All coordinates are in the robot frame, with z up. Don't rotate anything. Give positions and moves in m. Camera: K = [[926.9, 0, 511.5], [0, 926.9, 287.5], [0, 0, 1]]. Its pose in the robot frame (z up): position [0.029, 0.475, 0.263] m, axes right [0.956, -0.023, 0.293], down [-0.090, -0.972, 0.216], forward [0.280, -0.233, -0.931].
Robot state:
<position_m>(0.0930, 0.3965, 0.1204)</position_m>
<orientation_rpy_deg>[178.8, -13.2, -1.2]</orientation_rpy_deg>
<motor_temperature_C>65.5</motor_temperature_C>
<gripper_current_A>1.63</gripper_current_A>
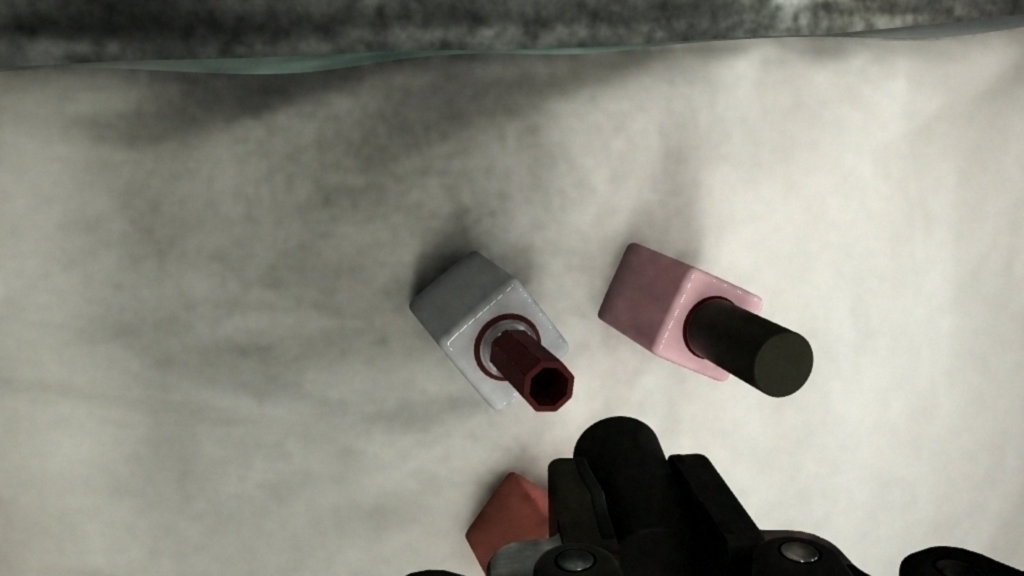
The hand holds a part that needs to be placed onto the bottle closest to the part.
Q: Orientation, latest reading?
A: [178.8, -13.2, -1.2]
